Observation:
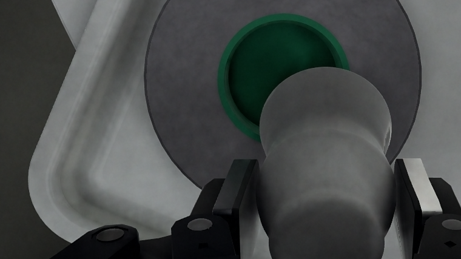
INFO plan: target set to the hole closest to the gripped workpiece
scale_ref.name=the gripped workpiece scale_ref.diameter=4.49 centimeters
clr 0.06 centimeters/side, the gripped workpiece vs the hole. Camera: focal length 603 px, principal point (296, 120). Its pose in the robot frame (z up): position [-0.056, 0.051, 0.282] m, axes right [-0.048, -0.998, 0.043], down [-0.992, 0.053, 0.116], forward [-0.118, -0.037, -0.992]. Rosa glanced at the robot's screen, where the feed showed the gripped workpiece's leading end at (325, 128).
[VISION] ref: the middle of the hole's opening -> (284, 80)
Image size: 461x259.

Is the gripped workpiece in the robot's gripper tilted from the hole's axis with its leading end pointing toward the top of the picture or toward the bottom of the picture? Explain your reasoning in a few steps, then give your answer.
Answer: Leading end at (325, 128)
50 mm back along its center line: (325, 207)
If it were straight, that would be at (342, 153)
The difference has a component of 55.8 px toward the bottom of the picture
At about 3.73 px/mm, that's 55.8 / 3.73 = 15.0 mm
Its tail end leans asin(15.0 / 50) = 17° that way, so its leading end points toward the top of the picture
So: Up
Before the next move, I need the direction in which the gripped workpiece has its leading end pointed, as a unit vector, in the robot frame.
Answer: [0.29, -0.10, -0.95]
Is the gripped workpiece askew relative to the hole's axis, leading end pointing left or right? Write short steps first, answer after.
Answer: Leading end at (325, 128)
50 mm back along its center line: (325, 207)
If it were straight, that would be at (342, 153)
The difference has a component of 15.4 px left
At about 3.79 px/mm, that's 15.4 / 3.79 = 4.1 mm
Its tail end leans asin(4.1 / 50) = 5° that way, so its leading end points right
So: Right
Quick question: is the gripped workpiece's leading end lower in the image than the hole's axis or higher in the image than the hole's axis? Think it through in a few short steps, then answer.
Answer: Leading end at (325, 128), hole at (284, 80)
Gap along the axis ≈ 27.1 mm
Pushed straight in, it lands at (318, 119)
Its miss has a component of 38.7 px toward the bottom of the picture
Scale that way ≈ 2.59 px/mm
Offset = 38.7 / 2.59 = 14.9 mm
So: Lower
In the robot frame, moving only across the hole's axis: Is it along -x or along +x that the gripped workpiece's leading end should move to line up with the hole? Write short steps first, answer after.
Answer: Move right ≈ -13.3 mm, along [-0.05, -1.00, 0.00]
Move toward the bottom of the picture ≈ -14.9 mm, along [-1.00, 0.05, 0.00]
x: -13.3 × -0.05 + -14.9 × -1.0 = 15.6 mm
So: +x
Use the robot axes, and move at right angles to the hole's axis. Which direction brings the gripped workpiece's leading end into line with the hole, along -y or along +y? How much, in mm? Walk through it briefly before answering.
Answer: Move right ≈ -13.3 mm, along [-0.05, -1.00, 0.00]
Move toward the bottom of the picture ≈ -14.9 mm, along [-1.00, 0.05, 0.00]
y: -13.3 × -1.0 + -14.9 × 0.05 = 12.6 mm
So: +y, 12.6 mm
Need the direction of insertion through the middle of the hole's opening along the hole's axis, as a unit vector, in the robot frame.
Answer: [0.00, 0.00, -1.00]
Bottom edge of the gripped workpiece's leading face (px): (324, 185)
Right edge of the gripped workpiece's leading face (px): (391, 130)
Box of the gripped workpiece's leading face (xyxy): [259, 66, 391, 185]
